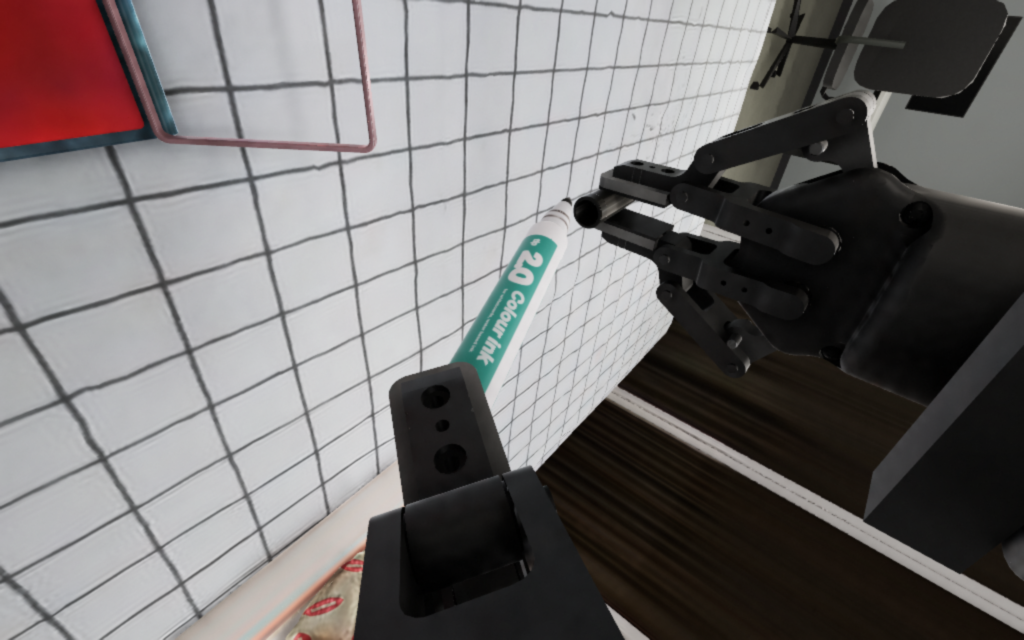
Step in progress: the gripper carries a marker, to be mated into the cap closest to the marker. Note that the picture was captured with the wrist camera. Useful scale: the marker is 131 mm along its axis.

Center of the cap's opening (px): x=586, y=213
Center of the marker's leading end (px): x=569, y=198
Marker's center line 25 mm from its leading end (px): x=552, y=230
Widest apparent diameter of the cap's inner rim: 26 px
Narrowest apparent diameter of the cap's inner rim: 22 px
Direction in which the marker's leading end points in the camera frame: [0.34, -0.67, 0.66]
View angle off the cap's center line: 35°

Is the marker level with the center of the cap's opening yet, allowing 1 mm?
No
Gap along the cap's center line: 24.7 mm
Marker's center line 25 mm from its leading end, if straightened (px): x=534, y=215
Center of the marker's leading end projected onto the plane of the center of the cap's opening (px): x=598, y=184

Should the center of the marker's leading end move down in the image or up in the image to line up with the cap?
Down

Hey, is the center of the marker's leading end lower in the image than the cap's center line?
No

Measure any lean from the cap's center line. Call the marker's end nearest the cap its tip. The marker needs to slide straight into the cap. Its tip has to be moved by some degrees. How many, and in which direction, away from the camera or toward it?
9 degrees, toward the camera.

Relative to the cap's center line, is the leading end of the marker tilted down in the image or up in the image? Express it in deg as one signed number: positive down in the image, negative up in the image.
-20

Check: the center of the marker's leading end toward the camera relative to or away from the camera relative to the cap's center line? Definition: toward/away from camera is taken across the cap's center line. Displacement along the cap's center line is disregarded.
Toward
